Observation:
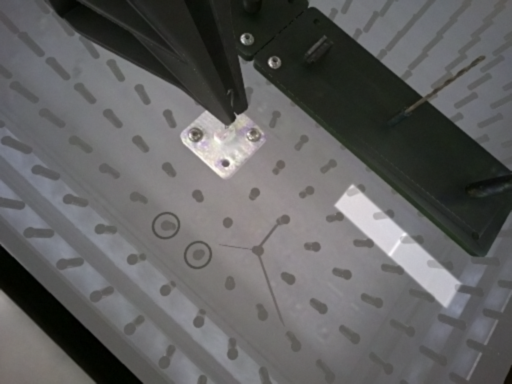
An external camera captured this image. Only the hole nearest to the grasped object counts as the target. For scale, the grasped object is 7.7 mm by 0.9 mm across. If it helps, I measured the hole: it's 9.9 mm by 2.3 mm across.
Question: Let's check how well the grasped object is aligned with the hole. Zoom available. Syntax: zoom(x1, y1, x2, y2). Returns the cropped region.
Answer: zoom(180, 80, 280, 180)
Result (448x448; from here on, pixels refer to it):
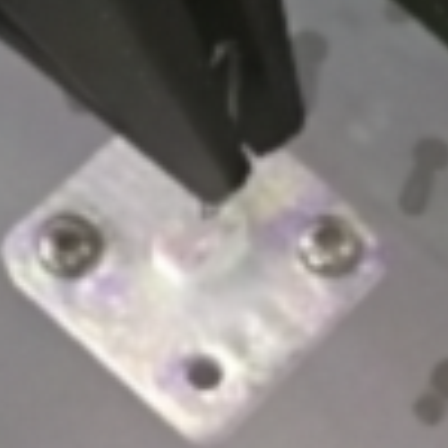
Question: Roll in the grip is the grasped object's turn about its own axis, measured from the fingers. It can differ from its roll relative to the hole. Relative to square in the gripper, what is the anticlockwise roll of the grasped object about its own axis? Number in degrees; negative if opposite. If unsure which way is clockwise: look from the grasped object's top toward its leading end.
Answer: 6
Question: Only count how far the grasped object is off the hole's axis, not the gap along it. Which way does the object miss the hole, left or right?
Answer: right
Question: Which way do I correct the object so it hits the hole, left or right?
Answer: left
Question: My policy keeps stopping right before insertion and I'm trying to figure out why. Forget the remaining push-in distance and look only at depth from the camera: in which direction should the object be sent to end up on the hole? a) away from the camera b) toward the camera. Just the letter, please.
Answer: b
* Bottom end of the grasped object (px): (219, 208)
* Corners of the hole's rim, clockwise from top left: (167, 247), (218, 198), (231, 209), (180, 258)
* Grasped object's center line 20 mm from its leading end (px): (220, 126)
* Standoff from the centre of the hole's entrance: 1.9 mm
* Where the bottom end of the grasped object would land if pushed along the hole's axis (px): (219, 215)
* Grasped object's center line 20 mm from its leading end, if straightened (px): (221, 125)
